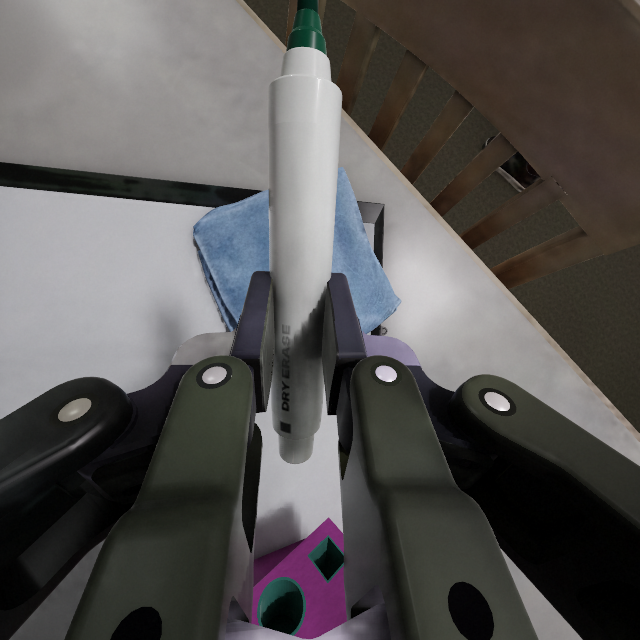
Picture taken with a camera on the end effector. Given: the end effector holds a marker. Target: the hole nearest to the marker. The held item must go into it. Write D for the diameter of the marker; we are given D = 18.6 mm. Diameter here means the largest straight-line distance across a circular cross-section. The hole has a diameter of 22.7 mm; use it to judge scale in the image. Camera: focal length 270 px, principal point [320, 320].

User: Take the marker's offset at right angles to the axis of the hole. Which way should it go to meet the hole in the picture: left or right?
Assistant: Left
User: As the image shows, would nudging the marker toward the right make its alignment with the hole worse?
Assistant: Yes
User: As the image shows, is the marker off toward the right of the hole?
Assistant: Yes
